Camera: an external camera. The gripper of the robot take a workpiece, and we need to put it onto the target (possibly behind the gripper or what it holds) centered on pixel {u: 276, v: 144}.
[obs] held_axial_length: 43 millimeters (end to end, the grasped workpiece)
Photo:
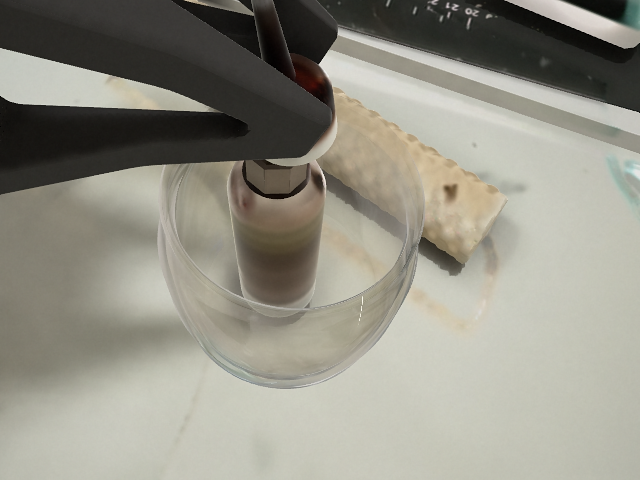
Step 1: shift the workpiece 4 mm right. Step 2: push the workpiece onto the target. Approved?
Not yet. That move goes the wrong way. Tilt the workpiece's back end 10 degrees right and 3 degrees farther from the camera, pivoting on its lower end. Shift the workpiece 4 mm left. Then guide it straight on.

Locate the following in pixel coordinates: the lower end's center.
[294, 131]

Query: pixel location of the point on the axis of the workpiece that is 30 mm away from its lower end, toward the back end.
[271, 37]

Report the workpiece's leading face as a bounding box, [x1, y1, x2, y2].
[251, 96, 337, 169]

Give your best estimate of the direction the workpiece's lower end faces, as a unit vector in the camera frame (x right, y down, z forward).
[0.11, 0.44, 0.89]

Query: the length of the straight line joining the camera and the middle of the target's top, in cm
15.3 cm

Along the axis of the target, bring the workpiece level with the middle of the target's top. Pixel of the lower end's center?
[293, 145]

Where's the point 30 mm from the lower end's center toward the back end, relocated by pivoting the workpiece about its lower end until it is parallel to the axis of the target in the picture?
[299, 31]
